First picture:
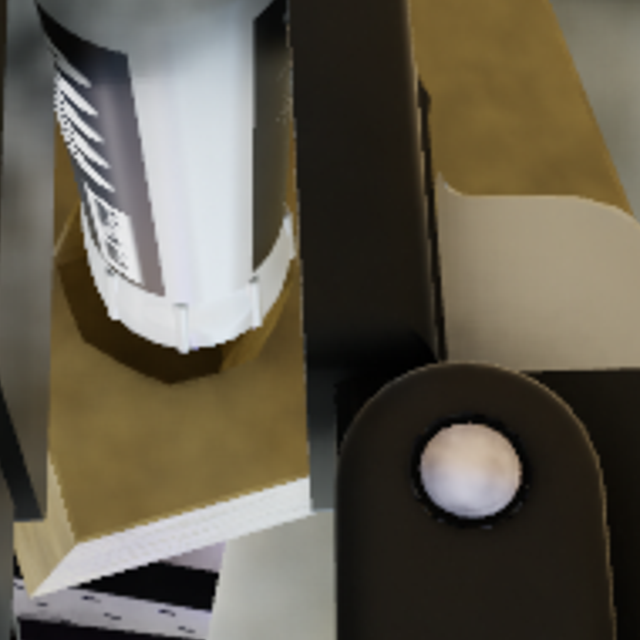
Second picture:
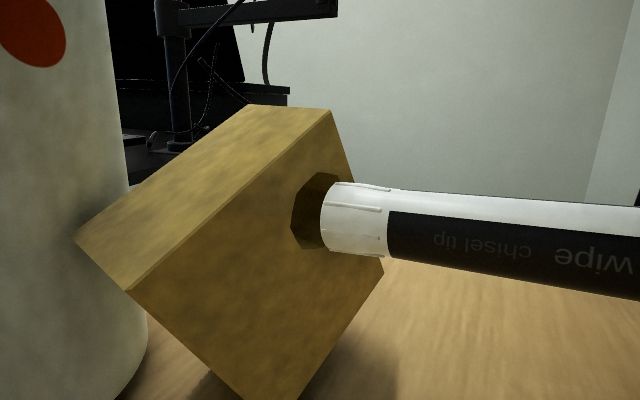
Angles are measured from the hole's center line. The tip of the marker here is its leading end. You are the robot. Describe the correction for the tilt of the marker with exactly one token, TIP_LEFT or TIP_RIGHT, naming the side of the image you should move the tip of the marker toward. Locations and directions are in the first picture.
TIP_LEFT
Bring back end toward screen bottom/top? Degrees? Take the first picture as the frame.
Toward screen top, 2°
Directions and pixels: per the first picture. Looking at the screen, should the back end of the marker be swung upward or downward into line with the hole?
upward
